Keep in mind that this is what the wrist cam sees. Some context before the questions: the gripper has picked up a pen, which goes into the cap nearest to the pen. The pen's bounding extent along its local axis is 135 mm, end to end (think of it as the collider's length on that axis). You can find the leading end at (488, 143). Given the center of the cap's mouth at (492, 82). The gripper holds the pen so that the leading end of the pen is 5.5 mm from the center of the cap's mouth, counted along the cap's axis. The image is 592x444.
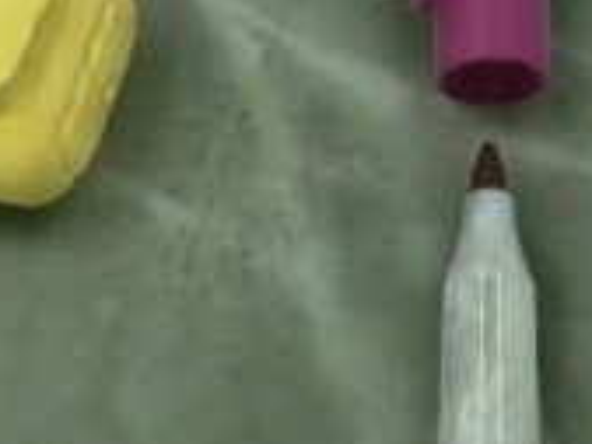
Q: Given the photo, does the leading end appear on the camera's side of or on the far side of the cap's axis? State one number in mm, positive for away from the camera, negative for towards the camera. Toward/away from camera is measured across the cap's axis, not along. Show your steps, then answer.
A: Leading end at (488, 143), cap at (492, 82)
Gap along the axis ≈ 5.5 mm
Pushed straight in, it lands at (488, 90)
Its miss has a component of 7.3 px away from the camera
Scale that way ≈ 4.71 px/mm
Offset = 7.3 / 4.71 = 1.5 mm
Answer: 1.5
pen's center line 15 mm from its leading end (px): (488, 299)
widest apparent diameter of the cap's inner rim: 98 px
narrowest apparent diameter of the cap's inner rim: 44 px
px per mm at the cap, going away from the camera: 4.7
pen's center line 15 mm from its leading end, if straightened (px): (491, 303)
